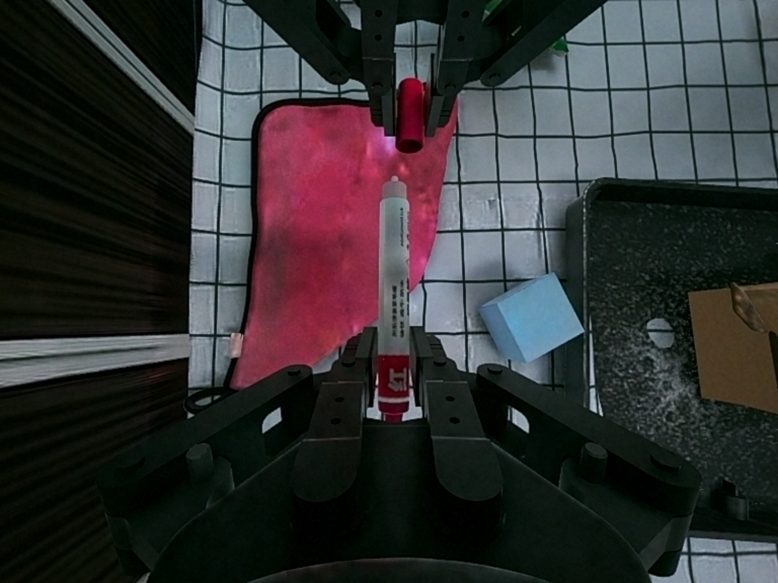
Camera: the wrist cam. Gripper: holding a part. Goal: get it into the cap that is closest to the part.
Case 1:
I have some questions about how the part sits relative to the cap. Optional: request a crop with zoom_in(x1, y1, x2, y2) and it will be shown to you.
zoom_in(320, 100, 490, 270)
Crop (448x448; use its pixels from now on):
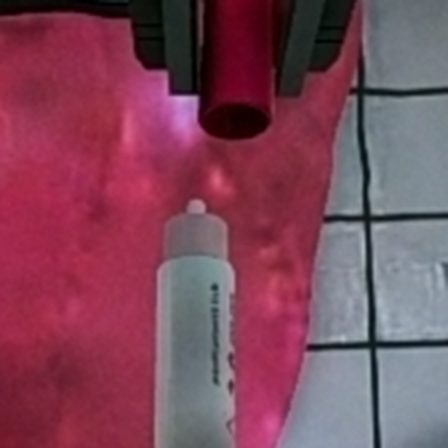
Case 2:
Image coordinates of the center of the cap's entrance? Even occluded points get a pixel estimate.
(235, 122)
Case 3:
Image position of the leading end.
(195, 200)
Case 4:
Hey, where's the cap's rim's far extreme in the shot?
(234, 139)
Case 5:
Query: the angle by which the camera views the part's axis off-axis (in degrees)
60
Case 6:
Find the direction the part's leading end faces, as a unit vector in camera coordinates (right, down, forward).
[0.01, -0.98, 0.17]
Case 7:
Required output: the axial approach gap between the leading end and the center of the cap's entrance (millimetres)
21
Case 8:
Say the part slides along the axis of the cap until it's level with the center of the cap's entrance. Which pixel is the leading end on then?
(197, 99)
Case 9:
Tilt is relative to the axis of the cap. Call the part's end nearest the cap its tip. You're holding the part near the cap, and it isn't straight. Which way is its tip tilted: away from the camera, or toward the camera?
away
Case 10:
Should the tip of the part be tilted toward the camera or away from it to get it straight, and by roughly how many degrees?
Toward the camera, 5°
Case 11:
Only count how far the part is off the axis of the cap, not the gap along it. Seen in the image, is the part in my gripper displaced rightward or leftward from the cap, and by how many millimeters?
Leftward, 8 mm
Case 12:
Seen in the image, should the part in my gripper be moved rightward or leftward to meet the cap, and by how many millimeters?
Rightward, 8 mm
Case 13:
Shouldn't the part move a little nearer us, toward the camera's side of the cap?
No
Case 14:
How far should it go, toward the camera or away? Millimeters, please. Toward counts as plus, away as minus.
-9 mm
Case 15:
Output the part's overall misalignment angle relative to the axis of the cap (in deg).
5
